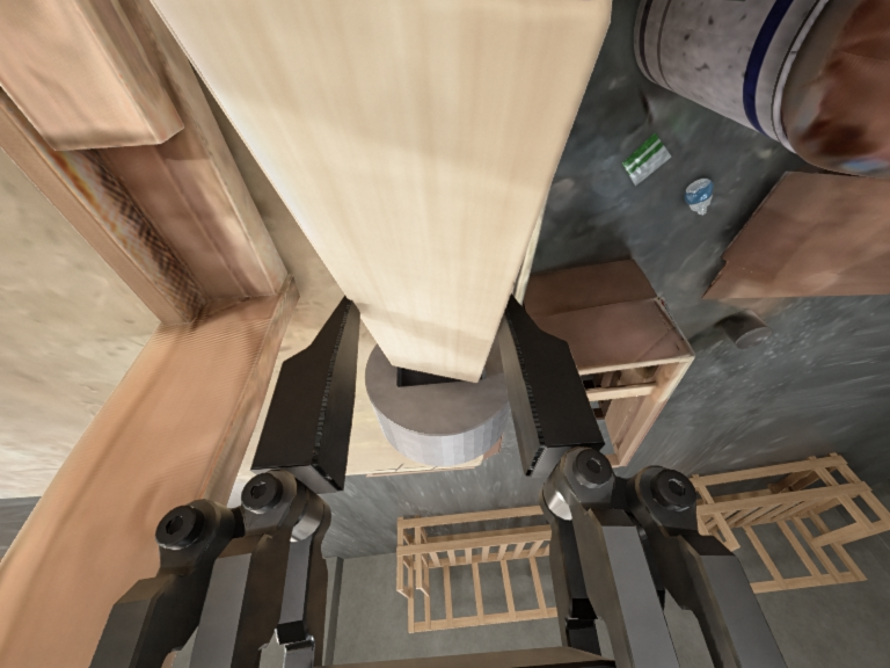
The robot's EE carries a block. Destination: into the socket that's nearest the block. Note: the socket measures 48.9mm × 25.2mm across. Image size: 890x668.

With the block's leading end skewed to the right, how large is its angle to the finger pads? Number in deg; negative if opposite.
0.5

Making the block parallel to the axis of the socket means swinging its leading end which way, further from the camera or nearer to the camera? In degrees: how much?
Nearer, 23.0°

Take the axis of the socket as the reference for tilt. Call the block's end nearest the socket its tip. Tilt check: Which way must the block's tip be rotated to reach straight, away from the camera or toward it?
The tip must be rotated 23.0° toward the camera.

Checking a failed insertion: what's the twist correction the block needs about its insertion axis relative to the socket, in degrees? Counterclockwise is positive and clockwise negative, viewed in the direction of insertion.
17.5°

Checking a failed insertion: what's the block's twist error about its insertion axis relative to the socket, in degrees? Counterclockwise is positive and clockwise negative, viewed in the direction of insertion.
-17.5°

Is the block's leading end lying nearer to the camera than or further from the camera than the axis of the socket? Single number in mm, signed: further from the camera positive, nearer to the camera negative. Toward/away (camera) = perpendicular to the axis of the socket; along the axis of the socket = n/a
0

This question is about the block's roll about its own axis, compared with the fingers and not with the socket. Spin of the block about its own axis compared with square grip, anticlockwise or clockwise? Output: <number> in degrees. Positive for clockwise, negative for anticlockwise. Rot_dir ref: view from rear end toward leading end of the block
16.1
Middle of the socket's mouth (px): (440, 364)
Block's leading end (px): (439, 353)
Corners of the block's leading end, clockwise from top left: (402, 325), (485, 342), (478, 383), (391, 365)
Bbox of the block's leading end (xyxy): [391, 325, 485, 383]
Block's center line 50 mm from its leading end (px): (434, 318)
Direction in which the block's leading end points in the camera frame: [0.02, 0.34, 0.94]
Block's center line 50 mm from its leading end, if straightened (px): (432, 280)
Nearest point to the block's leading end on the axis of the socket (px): (439, 353)
